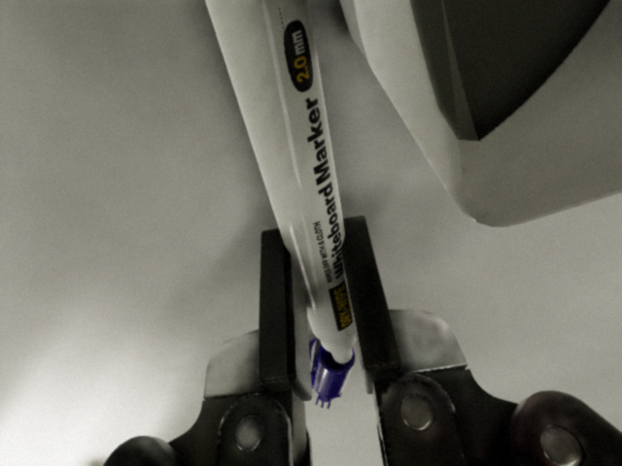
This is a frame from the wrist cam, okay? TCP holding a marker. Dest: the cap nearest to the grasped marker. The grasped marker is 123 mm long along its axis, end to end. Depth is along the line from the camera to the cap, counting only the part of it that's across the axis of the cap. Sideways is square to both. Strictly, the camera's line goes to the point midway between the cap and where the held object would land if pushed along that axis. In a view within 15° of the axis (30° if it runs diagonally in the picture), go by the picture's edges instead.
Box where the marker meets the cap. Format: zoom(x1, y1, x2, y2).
zoom(280, 330, 410, 460)
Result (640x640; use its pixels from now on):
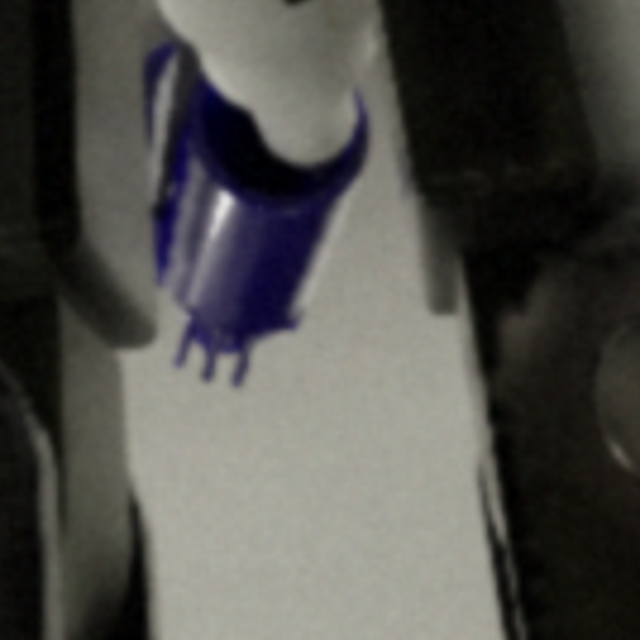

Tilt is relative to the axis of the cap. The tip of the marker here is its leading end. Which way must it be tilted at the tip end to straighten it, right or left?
left

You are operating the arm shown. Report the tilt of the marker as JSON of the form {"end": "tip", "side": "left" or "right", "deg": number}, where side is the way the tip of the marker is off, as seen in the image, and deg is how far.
{"end": "tip", "side": "right", "deg": 15}

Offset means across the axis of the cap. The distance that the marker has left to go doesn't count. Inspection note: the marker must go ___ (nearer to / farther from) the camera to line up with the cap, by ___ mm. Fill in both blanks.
Farther from, 6.8 mm

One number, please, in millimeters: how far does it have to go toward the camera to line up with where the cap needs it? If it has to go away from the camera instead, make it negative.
-6.8 mm
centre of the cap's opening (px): x=279, y=119
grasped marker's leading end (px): x=318, y=164
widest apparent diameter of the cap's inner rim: 162 px
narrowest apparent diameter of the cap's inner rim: 143 px
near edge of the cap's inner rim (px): x=254, y=191
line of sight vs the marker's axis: 26 deg
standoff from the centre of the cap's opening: 8.4 mm
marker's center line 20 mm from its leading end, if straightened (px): x=366, y=28
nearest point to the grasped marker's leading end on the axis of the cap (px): x=294, y=69
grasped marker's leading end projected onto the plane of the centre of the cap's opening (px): x=301, y=213
